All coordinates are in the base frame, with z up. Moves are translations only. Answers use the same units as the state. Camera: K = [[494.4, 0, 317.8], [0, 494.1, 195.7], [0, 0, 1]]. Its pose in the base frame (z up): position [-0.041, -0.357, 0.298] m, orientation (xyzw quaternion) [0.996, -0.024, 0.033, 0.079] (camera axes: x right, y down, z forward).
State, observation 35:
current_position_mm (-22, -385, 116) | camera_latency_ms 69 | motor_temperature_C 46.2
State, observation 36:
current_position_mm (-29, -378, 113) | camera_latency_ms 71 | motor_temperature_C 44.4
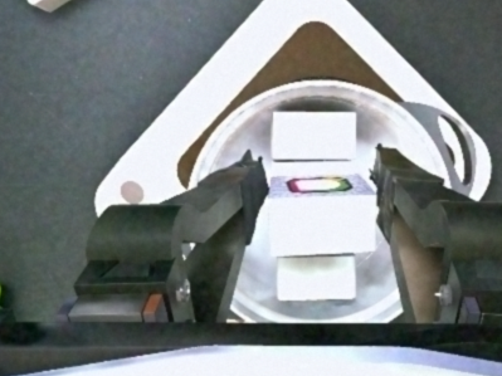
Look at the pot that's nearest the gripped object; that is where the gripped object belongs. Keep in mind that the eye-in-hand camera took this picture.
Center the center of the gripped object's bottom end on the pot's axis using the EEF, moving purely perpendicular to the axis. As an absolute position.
(-27, -386, 113)
